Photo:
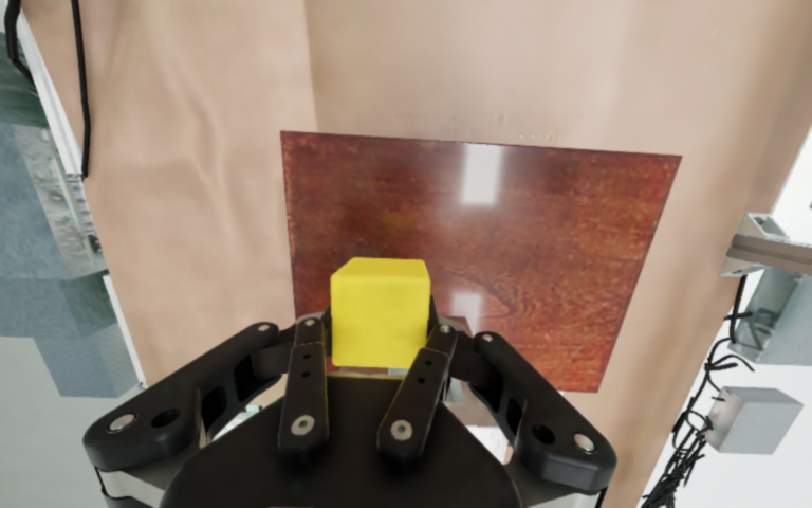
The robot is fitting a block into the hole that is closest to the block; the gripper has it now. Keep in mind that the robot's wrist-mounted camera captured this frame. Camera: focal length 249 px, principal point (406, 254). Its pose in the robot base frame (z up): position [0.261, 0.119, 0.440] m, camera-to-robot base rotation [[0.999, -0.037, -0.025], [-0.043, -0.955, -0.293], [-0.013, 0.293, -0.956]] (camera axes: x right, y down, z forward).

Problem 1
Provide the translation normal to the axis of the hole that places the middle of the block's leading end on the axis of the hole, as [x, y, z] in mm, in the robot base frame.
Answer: [28.2, -2.3, -19.0]

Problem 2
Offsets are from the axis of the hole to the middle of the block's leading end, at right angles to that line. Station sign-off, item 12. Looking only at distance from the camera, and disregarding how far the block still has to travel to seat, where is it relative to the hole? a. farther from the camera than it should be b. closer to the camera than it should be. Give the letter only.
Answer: b

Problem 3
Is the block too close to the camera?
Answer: Yes.

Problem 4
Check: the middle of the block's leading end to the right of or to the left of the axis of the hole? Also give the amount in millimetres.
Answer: left, 28.1 mm

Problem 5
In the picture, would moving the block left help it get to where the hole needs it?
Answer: No

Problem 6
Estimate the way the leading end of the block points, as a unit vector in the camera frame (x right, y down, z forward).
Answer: [-0.04, 0.99, 0.16]

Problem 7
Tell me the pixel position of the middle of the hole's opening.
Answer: (423, 371)

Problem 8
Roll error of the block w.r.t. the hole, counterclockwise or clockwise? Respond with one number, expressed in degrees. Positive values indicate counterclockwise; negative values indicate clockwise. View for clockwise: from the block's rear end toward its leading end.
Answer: 0

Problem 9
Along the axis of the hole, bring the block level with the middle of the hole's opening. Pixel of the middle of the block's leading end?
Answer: (382, 390)

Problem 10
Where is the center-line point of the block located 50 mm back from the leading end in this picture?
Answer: (384, 266)

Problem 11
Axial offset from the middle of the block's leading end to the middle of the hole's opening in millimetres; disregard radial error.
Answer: 36.0 mm

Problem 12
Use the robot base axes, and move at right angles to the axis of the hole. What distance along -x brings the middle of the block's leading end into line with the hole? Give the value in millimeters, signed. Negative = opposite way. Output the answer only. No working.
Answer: -28.2

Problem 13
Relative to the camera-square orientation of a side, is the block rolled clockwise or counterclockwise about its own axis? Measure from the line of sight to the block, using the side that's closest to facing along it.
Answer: clockwise

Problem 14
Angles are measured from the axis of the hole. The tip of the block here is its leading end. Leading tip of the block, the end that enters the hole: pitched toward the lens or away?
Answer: Toward the lens

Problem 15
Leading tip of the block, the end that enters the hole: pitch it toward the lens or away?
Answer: Away

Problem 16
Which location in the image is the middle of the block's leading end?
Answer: (383, 344)

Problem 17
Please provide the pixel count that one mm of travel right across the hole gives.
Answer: 1.4

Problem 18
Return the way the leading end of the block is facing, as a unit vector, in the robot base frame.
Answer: [-0.08, -0.99, 0.13]

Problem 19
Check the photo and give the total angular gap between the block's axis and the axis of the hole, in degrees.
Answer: 8°
